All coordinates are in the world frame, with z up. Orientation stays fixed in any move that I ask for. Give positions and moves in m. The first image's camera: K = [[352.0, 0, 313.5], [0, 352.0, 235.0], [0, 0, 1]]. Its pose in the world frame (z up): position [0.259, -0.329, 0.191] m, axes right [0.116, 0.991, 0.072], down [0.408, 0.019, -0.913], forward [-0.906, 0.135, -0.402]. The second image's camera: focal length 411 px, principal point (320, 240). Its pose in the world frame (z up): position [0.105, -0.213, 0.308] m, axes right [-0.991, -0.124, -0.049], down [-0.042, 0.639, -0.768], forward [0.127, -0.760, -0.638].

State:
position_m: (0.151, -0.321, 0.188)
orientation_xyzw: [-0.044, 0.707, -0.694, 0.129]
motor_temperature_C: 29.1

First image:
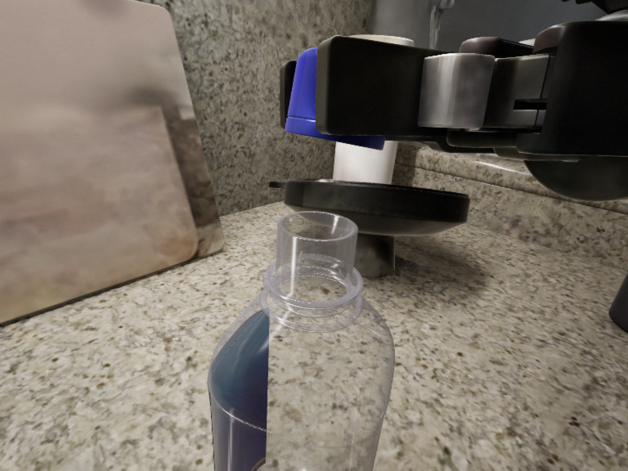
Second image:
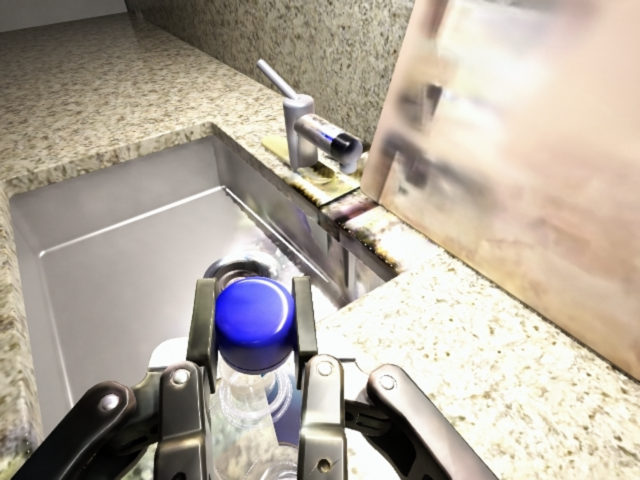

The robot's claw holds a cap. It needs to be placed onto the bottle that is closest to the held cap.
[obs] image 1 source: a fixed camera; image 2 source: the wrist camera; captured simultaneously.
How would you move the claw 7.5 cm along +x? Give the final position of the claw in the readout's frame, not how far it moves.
(0.226, -0.321, 0.188)
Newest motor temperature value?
29.1 C
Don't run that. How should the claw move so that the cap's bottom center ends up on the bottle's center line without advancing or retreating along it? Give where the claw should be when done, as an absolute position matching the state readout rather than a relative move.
(0.160, -0.325, 0.188)
